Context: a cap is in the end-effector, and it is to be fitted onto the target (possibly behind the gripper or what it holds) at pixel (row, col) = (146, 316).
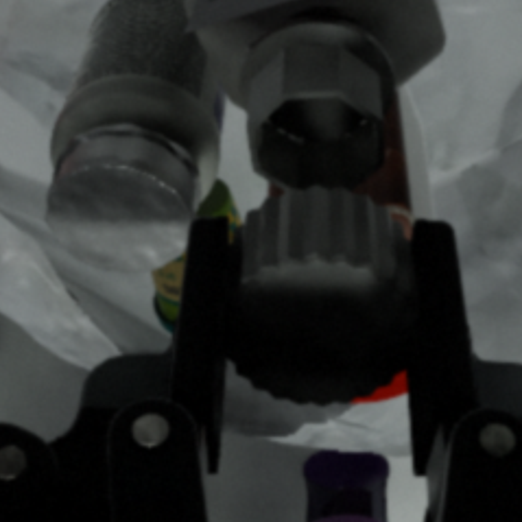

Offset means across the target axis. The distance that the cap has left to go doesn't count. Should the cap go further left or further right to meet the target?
left

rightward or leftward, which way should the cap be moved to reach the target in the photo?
leftward

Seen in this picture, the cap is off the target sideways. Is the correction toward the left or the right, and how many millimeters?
Toward the left, 0.7 mm

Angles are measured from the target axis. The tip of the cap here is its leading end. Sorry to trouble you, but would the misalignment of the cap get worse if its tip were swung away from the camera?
Yes

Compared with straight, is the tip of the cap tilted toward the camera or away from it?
The tip is tilted 10° away from the camera.

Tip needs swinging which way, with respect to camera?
Toward the camera.

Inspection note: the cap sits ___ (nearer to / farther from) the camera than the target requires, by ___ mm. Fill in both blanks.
Farther from, 5.5 mm

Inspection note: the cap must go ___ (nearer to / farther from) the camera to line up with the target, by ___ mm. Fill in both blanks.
Nearer to, 5.5 mm
